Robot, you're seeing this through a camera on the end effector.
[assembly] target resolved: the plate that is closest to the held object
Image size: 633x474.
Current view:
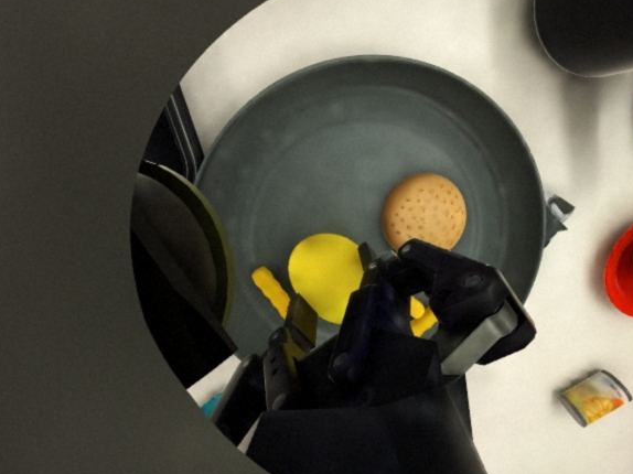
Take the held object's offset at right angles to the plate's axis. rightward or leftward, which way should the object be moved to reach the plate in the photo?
rightward
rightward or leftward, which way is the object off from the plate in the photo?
leftward
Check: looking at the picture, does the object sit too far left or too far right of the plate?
Too far left
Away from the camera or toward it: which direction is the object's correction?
Toward the camera.
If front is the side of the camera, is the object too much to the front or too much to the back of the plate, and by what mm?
Too much to the back, 6.0 mm.
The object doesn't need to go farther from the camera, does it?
No, it doesn't.
